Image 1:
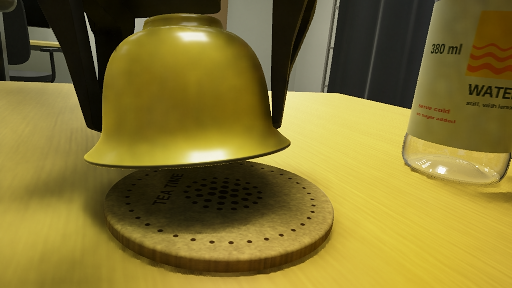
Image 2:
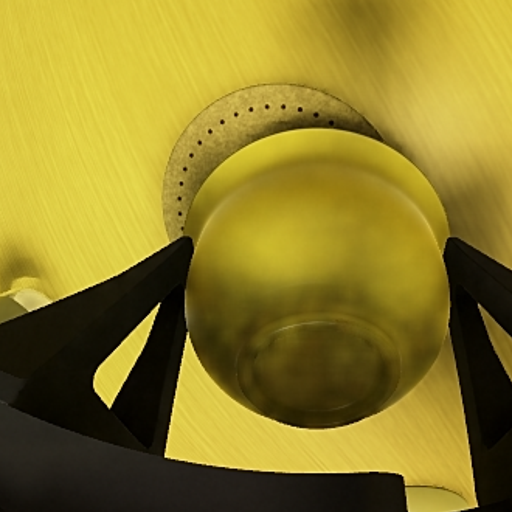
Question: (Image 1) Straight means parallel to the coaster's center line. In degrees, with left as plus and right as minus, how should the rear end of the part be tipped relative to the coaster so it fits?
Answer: -6.4°
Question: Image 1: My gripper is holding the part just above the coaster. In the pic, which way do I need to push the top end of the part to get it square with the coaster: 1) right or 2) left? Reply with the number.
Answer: 1
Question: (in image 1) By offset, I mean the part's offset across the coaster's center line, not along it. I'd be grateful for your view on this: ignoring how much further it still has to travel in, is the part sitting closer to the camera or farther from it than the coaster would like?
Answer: farther
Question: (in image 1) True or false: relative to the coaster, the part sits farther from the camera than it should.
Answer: True
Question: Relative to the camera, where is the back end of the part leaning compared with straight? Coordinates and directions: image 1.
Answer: Away from the camera
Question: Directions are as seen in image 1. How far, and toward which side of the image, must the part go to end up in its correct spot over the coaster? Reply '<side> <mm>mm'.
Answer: right 14.6mm
